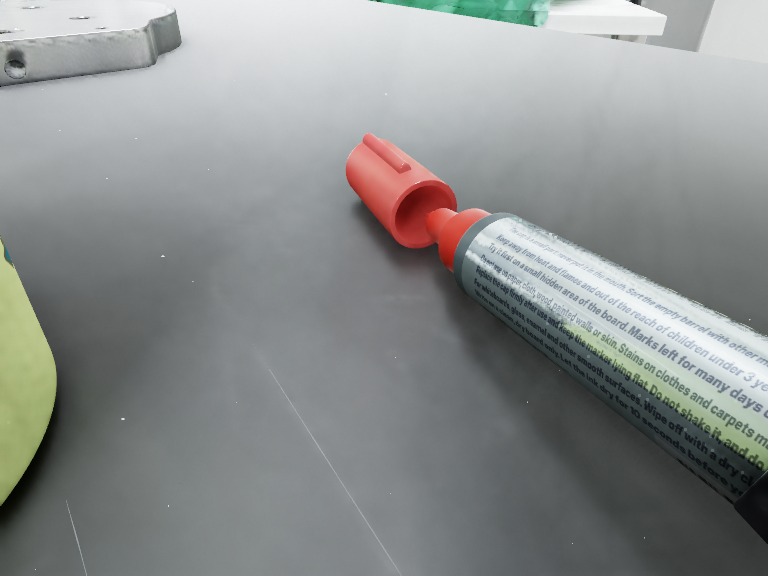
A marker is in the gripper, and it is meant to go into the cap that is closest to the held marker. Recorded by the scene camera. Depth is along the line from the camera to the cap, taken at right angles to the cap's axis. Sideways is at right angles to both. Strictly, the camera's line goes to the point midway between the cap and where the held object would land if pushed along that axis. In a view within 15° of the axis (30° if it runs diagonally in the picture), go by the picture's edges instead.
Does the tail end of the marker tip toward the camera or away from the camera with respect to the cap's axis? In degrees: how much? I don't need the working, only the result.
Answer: 5° toward
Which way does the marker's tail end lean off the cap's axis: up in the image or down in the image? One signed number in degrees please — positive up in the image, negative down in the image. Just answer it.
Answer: 6
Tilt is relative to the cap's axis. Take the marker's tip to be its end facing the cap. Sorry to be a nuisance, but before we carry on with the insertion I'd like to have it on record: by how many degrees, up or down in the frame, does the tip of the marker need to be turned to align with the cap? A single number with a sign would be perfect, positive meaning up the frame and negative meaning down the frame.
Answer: +6°
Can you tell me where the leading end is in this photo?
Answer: [427, 216]
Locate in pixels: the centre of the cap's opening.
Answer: [424, 215]
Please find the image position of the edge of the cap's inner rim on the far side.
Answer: [442, 232]
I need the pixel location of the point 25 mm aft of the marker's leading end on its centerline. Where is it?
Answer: [486, 252]
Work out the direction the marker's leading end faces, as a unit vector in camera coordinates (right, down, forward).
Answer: [-0.39, -0.40, 0.83]
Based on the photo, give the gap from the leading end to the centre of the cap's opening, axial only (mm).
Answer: 1.5
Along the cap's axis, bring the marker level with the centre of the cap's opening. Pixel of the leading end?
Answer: [425, 213]
